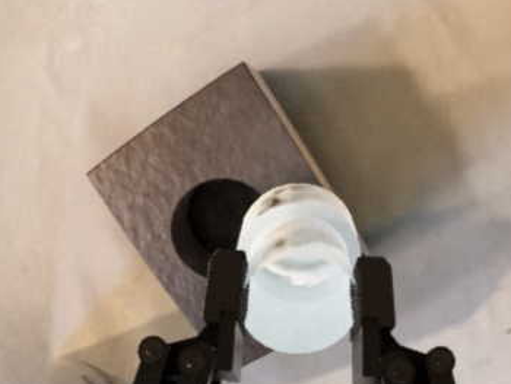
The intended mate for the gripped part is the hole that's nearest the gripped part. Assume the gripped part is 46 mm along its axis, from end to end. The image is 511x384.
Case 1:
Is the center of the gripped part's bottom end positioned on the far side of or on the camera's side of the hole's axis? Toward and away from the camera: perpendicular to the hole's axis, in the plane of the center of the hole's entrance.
Camera's side
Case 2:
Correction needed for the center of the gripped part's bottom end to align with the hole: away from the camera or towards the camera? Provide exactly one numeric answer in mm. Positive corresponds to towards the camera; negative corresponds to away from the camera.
-11.4
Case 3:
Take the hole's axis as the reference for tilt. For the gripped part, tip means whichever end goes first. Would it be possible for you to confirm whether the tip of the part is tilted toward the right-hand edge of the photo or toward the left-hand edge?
It is tilted toward the left-hand edge.
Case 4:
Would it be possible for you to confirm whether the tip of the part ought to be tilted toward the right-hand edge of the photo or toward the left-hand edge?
It ought to be tilted toward the right-hand edge.
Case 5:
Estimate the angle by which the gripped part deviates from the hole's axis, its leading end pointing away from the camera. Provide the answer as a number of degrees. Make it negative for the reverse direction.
-8
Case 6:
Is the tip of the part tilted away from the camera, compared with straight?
No
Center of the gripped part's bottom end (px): (297, 234)
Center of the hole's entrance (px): (222, 231)
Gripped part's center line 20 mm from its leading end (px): (297, 261)
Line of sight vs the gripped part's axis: 25 degrees
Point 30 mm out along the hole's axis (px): (205, 258)
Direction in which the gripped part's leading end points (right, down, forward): [0.00, -0.41, 0.91]
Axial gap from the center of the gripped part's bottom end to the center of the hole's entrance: 10.5 mm
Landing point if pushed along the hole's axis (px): (298, 225)
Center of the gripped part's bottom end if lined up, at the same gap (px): (216, 239)
